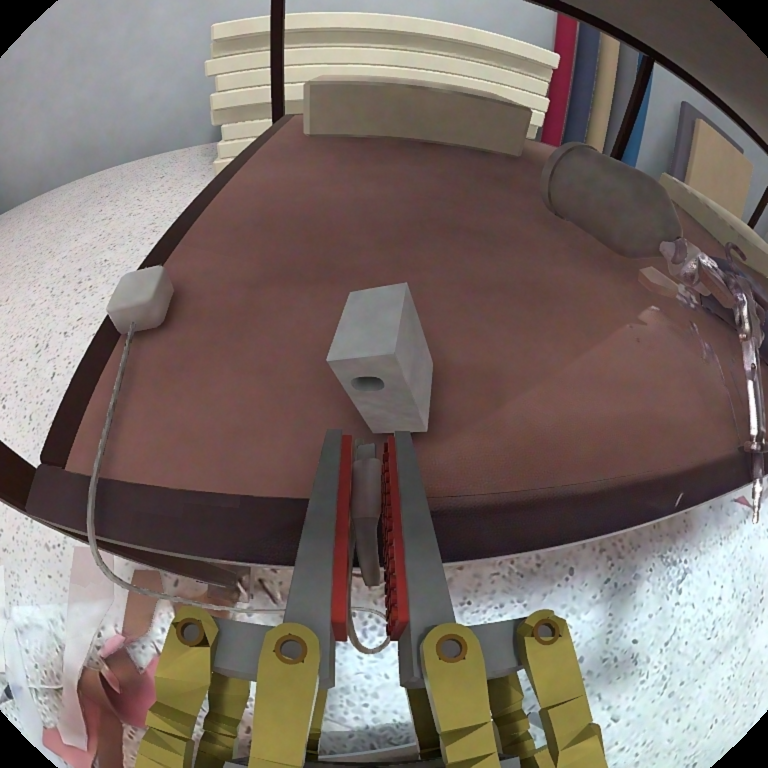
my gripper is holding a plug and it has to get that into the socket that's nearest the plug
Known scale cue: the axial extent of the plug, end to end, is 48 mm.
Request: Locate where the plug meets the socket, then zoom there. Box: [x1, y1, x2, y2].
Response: [260, 360, 500, 600]
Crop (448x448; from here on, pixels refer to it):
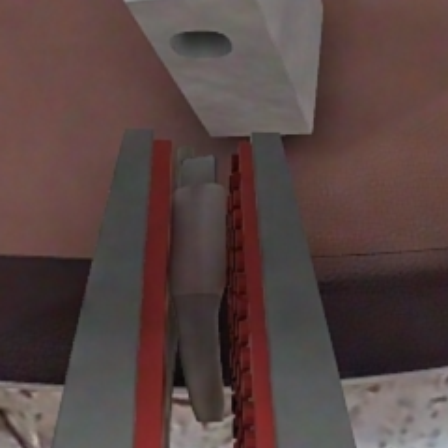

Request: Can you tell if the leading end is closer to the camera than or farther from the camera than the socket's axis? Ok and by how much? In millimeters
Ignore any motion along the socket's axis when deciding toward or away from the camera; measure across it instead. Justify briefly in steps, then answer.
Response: Leading end at [199, 157], socket at [200, 44]
Gap along the axis ≈ 23.2 mm
Pushed straight in, it lands at [219, 58]
Its miss has a component of 9.0 px farther from the camera
Scale that way ≈ 2.89 px/mm
Offset = 9.0 / 2.89 = 3.1 mm
Final answer: 3.1 mm farther

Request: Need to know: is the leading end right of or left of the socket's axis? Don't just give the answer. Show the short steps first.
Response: Leading end at [199, 157], socket at [200, 44]
Gap along the axis ≈ 23.2 mm
Pushed straight in, it lands at [219, 58]
Its miss has a component of 20.9 px right
Scale that way ≈ 4.92 px/mm
Offset = 20.9 / 4.92 = 4.2 mm
Final answer: Right

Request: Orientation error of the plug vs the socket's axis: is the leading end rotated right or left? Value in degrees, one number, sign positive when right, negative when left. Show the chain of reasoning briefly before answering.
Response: Leading end at [199, 157]
30 mm back along its center line: [200, 316]
If it were straight, that would be at [168, 313]
The difference has a component of 31.7 px right
At about 6.03 px/mm, that's 31.7 / 6.03 = 5.3 mm
Its tail end leans asin(5.3 / 30) = 10° that way, so its leading end points left
Final answer: -10
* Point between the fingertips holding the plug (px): [199, 193]
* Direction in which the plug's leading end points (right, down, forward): [-0.03, -0.80, 0.60]
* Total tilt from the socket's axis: 10°
